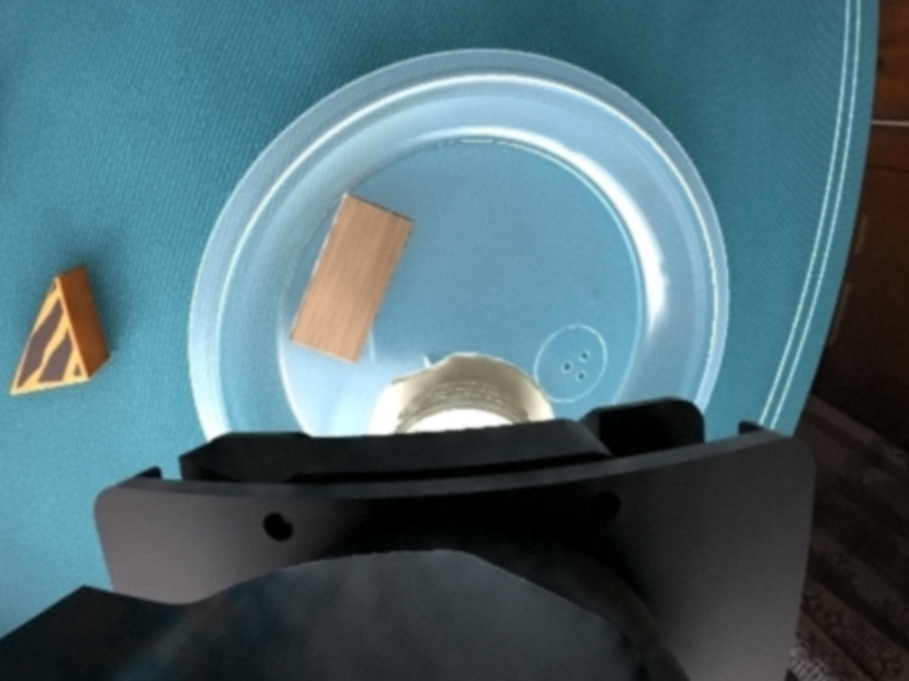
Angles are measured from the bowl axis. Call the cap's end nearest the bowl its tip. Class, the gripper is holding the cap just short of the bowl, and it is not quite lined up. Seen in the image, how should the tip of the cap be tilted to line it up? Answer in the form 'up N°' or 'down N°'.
down 2.0°
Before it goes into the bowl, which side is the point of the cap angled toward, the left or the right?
It's angled toward the right.
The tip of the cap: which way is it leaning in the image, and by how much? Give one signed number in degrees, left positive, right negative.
-15.7°
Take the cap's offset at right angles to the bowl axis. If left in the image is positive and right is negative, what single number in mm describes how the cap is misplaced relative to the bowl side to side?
+24 mm
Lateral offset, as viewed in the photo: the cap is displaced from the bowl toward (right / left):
Left
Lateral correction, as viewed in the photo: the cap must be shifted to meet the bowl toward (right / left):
Right
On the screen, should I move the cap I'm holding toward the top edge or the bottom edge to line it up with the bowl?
top
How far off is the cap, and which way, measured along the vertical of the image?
16 mm toward the bottom
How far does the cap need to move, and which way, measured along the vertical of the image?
16 mm toward the top
